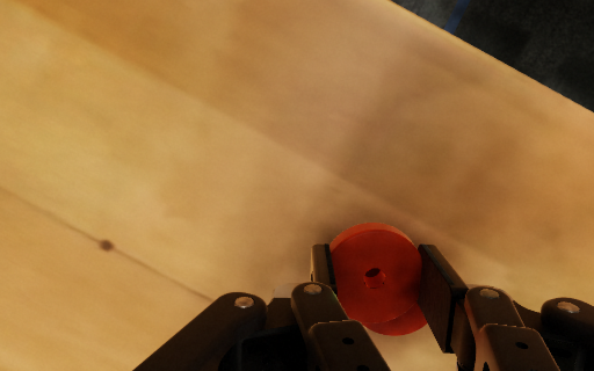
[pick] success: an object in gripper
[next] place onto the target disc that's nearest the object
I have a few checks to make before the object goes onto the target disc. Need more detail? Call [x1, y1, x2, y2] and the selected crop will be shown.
[260, 121, 510, 371]
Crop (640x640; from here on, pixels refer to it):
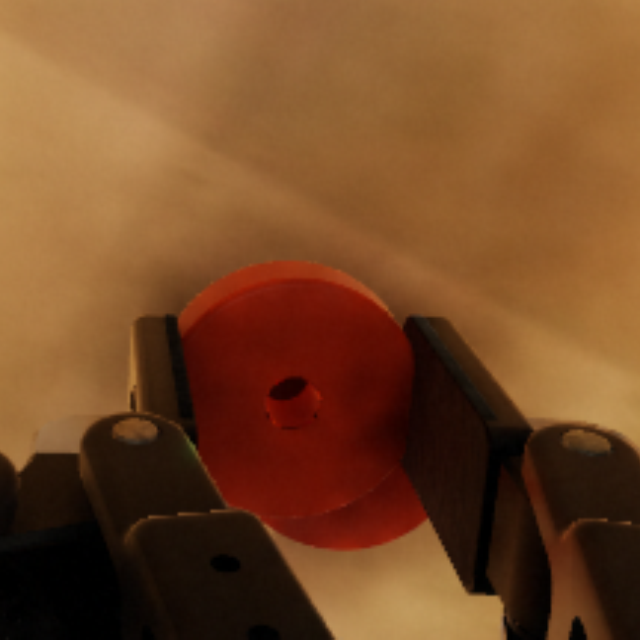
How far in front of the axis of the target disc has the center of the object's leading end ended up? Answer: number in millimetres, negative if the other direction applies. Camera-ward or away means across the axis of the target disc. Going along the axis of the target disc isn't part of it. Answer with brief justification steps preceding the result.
Leading end at (282, 376), target disc at (342, 445)
Gap along the axis ≈ 5.4 mm
Pushed straight on, it lands at (280, 362)
Its miss has a component of 92.3 px toward the viewer
Scale that way ≈ 6.04 px/mm
Offset = 92.3 / 6.04 = 15.3 mm
Answer: 15.3
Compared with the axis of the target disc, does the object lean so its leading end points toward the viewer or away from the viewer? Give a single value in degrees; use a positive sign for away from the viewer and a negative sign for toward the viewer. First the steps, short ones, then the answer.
If it were straight, the object would be seen about 23° from end-on
It's seen about 26° from end-on
Its rear end leans 26 - 23 = 3° away from the viewer, so its leading end points toward the viewer
Answer: -3
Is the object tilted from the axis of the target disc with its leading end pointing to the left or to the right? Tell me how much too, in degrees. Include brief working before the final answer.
Leading end at (282, 376)
10 mm back along its center line: (293, 405)
If it were straight, that would be at (286, 404)
The difference has a component of 6.5 px to the right
At about 7.16 px/mm, that's 6.5 / 7.16 = 0.9 mm
Its rear end leans asin(0.9 / 10) = 5° that way, so its leading end points to the left
Answer: left, 5 deg
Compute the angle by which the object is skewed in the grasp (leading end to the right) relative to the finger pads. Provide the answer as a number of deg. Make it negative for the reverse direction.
0
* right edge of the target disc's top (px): (464, 425)
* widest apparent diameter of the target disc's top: 242 px
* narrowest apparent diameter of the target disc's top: 219 px
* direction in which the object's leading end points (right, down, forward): [0.00, -0.24, 0.97]
